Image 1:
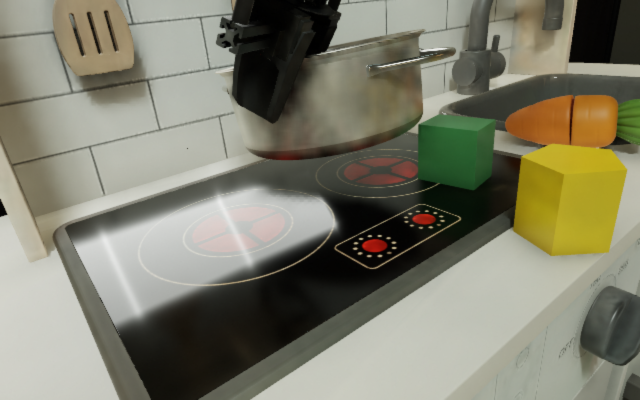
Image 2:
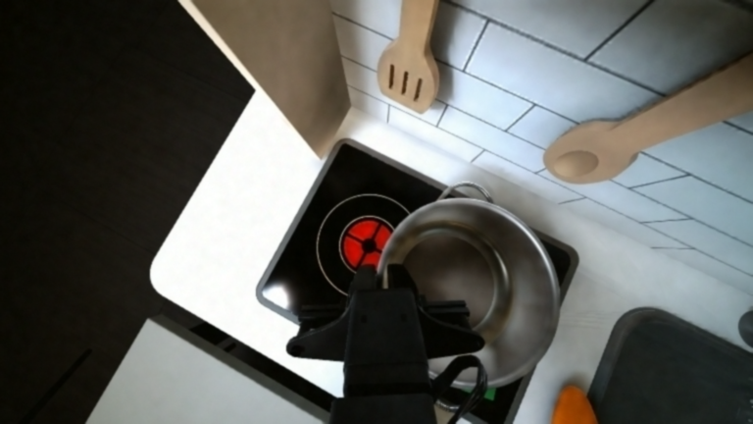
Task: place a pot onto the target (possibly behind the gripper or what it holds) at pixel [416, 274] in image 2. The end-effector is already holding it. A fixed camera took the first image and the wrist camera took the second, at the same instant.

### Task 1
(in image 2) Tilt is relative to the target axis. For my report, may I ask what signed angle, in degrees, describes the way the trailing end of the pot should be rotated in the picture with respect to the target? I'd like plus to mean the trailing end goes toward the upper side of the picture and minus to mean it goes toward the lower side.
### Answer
-6.8°
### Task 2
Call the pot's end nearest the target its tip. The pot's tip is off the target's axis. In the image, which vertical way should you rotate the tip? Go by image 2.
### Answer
Up
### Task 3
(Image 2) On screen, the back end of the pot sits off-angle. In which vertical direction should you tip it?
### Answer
Down
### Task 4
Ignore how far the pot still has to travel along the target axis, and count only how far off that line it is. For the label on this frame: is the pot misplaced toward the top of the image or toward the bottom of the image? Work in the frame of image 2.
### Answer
Bottom
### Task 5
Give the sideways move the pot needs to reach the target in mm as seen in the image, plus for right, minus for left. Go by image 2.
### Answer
-21.9 mm
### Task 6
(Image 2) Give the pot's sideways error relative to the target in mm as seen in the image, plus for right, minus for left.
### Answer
+21.9 mm
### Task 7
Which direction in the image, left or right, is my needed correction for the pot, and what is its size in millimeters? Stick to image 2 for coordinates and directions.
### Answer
Left, 21.9 mm
